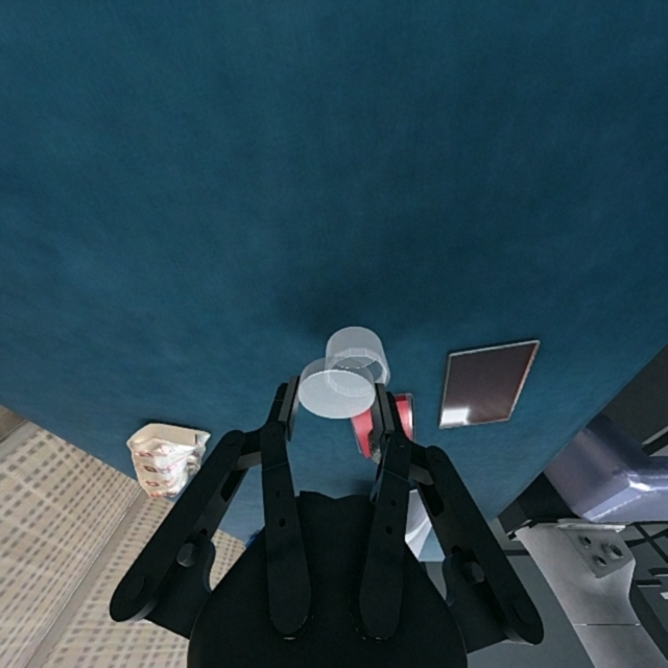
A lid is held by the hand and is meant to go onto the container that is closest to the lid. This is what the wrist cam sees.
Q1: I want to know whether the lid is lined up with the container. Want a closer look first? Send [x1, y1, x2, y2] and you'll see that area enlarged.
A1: [260, 300, 430, 470]
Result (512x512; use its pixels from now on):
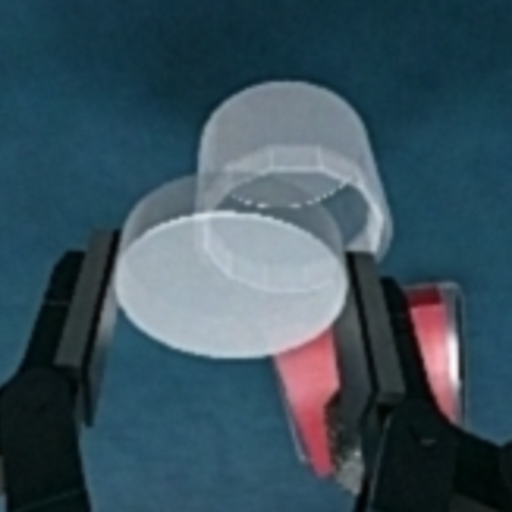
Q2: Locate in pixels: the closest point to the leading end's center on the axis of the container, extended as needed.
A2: (295, 262)
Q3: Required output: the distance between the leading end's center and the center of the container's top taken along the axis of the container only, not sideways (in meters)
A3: 0.009
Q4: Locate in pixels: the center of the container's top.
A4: (292, 234)
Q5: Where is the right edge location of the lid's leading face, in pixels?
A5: (342, 250)
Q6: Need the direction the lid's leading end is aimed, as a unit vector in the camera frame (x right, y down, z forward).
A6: [0.04, -0.59, 0.81]
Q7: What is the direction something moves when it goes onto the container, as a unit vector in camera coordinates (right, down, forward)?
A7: [0.01, -0.57, 0.82]
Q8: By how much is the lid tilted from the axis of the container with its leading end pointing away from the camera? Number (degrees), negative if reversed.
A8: -1
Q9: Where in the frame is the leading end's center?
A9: (231, 252)
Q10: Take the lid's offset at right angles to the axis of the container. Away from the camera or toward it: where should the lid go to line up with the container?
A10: Away from it
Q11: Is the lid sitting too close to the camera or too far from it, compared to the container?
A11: Too close
